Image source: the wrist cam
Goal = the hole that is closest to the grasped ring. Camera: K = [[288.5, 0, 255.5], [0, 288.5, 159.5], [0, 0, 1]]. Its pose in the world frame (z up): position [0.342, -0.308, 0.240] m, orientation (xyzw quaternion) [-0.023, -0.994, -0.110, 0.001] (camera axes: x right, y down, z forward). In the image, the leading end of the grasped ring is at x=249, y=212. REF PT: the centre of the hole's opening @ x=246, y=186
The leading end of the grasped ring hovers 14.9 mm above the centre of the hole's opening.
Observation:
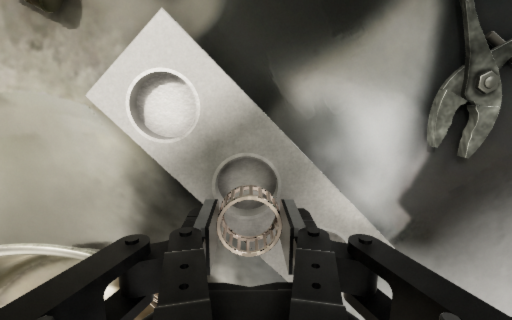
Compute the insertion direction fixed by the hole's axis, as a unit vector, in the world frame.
[0.00, 0.00, -1.00]

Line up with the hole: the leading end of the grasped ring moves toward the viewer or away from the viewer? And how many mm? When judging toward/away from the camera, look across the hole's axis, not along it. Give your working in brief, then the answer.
Leading end at x=249, y=212, hole at x=246, y=186
Gap along the axis ≈ 14.9 mm
Pushed straight in, it lands at x=249, y=203
Its miss has a component of 16.2 px away from the viewer
Scale that way ≈ 1.56 px/mm
Offset = 16.2 / 1.56 = 10.4 mm
Answer: 10.4 mm toward

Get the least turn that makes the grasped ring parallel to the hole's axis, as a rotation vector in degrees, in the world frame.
[0, 1, 0]

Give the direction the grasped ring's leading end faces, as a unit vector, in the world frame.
[0.02, 0.00, -1.00]

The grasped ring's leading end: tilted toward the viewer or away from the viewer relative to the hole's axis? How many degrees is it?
0 deg

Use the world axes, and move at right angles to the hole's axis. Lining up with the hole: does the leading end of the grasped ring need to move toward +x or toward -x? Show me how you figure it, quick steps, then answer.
Move to the right ≈ -2.4 mm, along [-0.99, 0.10, 0.00]
Move away from the viewer ≈ -10.4 mm, along [0.10, 0.99, 0.00]
x: -2.4 × -0.99 + -10.4 × 0.1 = 1.3 mm
Answer: +x
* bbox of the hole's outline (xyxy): [215, 156, 277, 216]
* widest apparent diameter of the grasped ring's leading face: 59 px
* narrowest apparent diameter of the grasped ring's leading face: 55 px
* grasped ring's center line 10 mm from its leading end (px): x=249, y=220
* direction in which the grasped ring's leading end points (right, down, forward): [-0.02, -0.22, 0.98]
